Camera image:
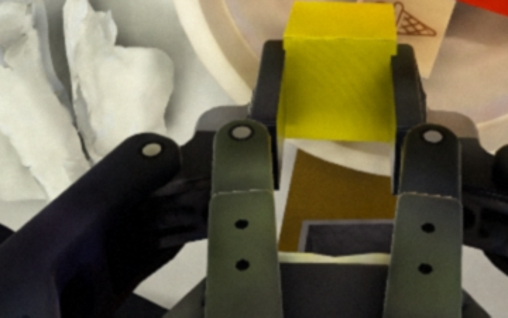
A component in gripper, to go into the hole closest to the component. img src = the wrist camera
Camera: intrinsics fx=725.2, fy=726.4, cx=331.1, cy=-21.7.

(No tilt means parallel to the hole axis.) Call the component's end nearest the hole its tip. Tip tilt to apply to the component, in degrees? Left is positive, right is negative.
-5°

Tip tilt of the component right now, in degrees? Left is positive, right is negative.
+5°

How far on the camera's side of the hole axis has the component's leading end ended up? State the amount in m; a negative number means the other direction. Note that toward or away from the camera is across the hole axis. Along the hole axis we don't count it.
+0.0041

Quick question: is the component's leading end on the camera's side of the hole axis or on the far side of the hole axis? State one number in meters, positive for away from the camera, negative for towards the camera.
-0.0041

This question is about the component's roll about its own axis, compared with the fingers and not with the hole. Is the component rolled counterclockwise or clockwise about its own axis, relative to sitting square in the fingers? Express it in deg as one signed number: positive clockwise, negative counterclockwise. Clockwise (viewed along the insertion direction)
+2

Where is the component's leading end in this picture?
(339, 115)

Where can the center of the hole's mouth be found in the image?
(352, 257)

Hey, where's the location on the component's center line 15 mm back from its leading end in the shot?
(340, 68)

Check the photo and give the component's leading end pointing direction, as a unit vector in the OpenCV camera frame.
[-0.02, 0.96, 0.29]

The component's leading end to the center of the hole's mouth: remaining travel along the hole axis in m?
0.0551 m

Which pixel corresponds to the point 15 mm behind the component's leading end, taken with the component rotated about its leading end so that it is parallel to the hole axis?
(335, 69)

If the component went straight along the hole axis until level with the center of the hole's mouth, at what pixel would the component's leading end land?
(351, 266)

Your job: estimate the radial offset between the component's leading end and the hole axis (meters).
0.0041
